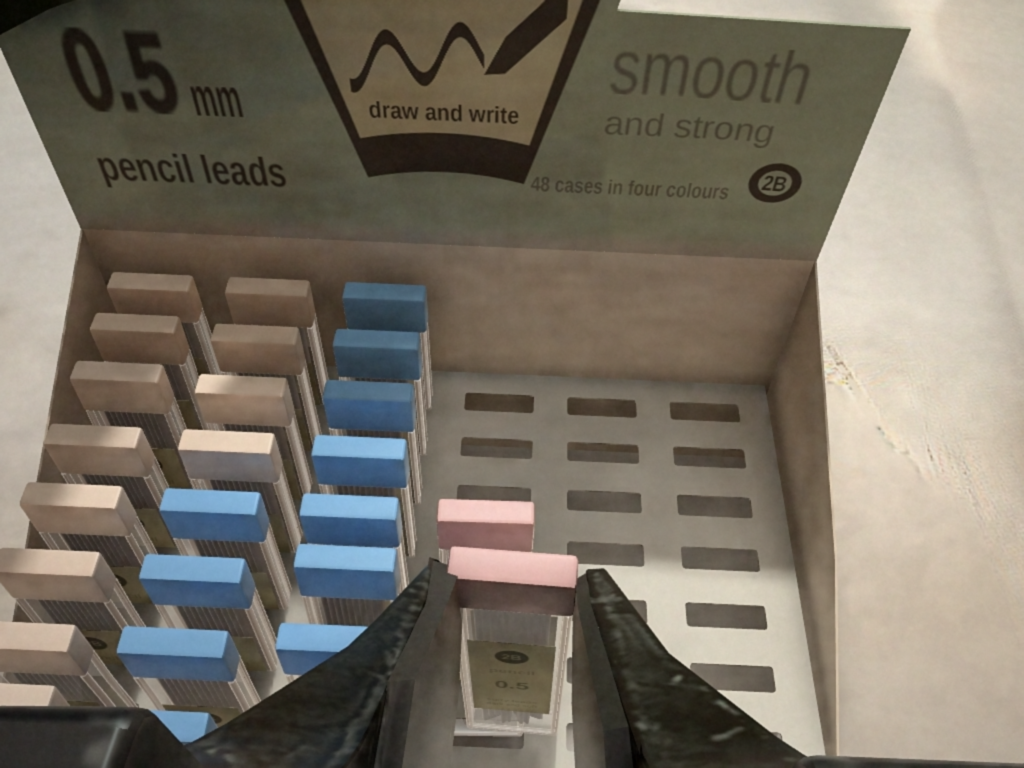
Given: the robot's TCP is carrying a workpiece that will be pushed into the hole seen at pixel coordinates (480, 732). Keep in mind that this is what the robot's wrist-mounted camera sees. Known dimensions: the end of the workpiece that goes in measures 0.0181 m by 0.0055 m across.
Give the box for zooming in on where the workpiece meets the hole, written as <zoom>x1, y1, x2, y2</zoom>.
<zoom>350, 498, 620, 768</zoom>
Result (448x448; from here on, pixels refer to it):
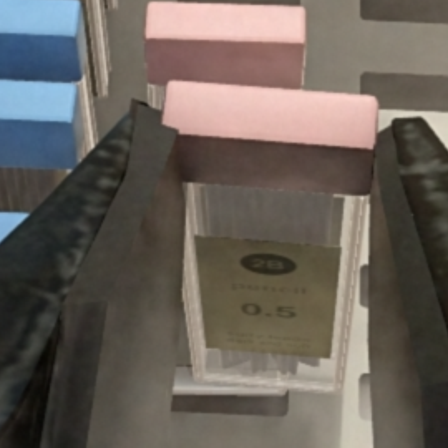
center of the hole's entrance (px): (216, 389)
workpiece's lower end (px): (270, 367)
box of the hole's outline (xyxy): [142, 363, 289, 417]
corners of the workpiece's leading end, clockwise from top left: (198, 338), (346, 350), (343, 397), (193, 384)
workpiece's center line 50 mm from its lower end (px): (270, 215)
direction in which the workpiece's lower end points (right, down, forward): [0.00, 0.57, 0.82]
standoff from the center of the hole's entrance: 3.0 mm
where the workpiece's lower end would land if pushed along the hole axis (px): (269, 376)
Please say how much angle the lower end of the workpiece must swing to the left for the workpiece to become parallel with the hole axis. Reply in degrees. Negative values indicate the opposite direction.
+1.4
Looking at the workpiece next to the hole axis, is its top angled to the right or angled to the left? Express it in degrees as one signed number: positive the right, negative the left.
-1.4
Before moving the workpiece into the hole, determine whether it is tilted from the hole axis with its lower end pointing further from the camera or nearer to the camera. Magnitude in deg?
further, 4.4 deg
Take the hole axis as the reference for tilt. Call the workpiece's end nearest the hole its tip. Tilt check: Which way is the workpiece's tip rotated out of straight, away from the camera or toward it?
The tip is rotated 4.4° away from the camera.
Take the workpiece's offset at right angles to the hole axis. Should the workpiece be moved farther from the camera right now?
No
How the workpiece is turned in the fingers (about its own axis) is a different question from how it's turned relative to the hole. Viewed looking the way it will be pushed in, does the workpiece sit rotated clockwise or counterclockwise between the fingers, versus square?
clockwise
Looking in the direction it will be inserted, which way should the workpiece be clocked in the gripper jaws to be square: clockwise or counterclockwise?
Counterclockwise
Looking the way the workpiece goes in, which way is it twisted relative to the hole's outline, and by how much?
Clockwise, 2.7°
